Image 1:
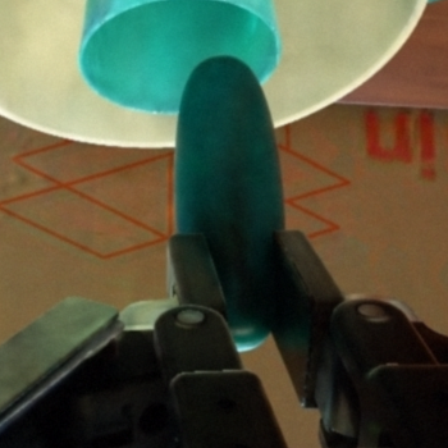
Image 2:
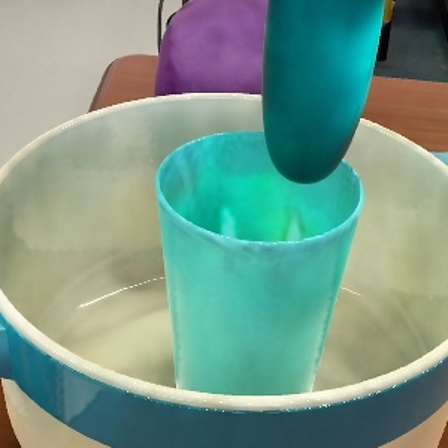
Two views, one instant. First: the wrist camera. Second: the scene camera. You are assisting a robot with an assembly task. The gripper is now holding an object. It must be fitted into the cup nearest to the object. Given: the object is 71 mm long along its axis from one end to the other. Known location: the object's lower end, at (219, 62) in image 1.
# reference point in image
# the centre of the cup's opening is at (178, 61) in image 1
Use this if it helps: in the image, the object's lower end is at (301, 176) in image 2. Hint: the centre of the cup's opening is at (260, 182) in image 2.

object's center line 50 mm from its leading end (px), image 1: (230, 258)
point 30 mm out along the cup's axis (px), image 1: (181, 172)
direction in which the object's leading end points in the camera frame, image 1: [0.01, -0.95, 0.32]
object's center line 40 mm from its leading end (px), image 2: (323, 13)
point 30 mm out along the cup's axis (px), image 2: (271, 63)
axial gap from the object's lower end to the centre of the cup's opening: 1.3 mm
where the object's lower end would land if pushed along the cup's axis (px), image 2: (301, 181)
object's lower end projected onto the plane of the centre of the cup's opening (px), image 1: (219, 58)

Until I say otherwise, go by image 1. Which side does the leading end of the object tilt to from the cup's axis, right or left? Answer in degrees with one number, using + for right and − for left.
0

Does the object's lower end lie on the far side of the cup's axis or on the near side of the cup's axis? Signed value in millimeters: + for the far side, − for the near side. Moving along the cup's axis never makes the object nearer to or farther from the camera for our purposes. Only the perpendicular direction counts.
-0.1

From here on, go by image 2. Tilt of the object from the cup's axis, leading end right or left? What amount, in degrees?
left, 1°

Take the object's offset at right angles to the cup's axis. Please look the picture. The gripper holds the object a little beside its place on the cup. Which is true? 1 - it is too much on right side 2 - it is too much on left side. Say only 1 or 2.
1

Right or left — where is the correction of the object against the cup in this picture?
Left
